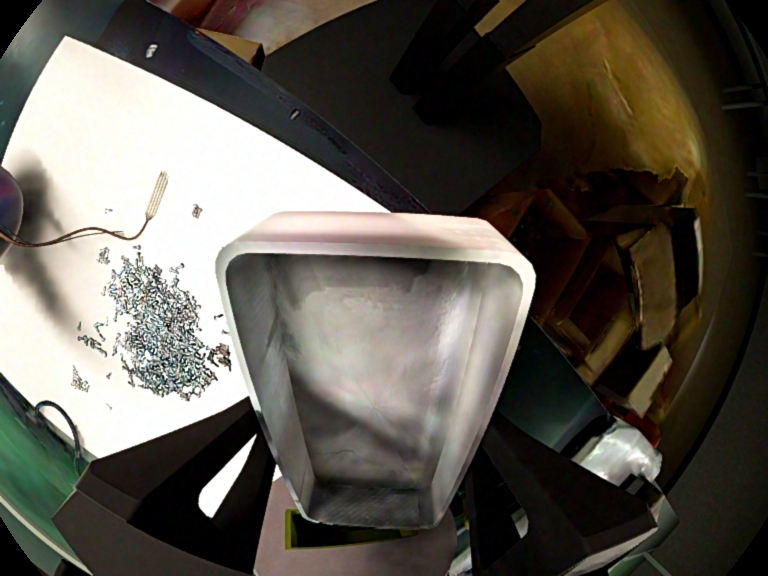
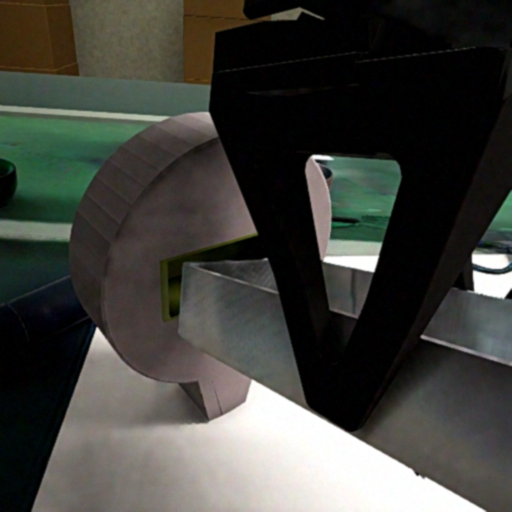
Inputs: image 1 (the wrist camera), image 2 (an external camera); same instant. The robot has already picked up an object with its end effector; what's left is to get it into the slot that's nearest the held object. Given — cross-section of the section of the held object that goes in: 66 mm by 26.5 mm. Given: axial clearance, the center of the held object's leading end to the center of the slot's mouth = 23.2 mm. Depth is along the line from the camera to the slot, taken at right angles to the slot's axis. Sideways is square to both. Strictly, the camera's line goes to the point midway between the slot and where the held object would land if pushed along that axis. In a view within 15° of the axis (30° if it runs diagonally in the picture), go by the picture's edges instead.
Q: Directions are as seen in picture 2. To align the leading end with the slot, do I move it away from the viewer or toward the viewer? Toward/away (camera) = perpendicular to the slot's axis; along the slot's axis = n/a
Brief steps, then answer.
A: Picture 2: leading end at (245, 291), slot at (235, 268)
Picture 1: leading end at (371, 506), slot at (349, 525)
Let g be the gap along the axis, d the offset away from picture 2's camera, and s the offset downward in picture 2
s ≈ 5.1 mm
In picture 2 it looks 8.6 mm out along the axis: 0.73 g + 0.69 d - 0.01 s = 8.6
In picture 1 it looks 12.3 mm across the axis (right is positive): -0.75 d + 0.66 s = 12.3
Solving: g = 23.1 mm, d = -11.9 mm
=> Away

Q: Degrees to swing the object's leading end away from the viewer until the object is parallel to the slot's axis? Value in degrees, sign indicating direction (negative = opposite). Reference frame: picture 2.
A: -9

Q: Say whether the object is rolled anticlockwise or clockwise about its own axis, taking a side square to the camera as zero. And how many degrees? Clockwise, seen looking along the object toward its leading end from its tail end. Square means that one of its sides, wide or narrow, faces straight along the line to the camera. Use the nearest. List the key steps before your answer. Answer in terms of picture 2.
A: Across its leading end, its midline runs from (242, 323) to (247, 259)
Square to the camera, that would run from (234, 322) to (255, 260)
So it's rolled about 19° anticlockwise
=> 19° anticlockwise

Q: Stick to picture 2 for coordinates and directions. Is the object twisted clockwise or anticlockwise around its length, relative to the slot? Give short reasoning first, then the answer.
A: Across its leading end, its midline runs from (242, 323) to (247, 259)
Matched to the slot, that would run from (248, 321) to (241, 260)
So it's rolled about 14° clockwise
=> Clockwise

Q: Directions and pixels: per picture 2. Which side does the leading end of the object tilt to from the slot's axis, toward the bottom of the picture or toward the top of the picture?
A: Down

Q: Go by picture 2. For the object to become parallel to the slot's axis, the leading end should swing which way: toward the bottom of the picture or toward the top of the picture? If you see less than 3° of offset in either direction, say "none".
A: Up

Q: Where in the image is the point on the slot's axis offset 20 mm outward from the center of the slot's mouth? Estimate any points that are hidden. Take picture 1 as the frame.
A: (347, 505)

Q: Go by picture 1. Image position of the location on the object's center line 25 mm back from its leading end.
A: (371, 486)

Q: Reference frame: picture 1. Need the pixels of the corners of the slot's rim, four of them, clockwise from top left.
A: (290, 510), (399, 500), (412, 534), (290, 547)

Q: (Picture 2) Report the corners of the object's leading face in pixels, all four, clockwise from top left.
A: (181, 262), (300, 257), (295, 315), (177, 333)

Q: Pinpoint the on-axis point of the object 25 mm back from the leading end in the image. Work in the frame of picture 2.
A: (289, 306)

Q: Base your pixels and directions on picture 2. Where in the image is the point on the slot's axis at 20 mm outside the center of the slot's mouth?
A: (262, 289)

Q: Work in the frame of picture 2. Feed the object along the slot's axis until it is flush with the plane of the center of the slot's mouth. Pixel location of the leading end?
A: (213, 266)

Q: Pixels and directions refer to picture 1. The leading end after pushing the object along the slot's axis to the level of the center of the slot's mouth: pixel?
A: (371, 529)

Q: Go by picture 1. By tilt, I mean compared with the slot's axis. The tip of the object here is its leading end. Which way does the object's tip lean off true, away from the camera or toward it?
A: Away

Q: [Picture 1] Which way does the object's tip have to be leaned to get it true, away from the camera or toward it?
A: Toward
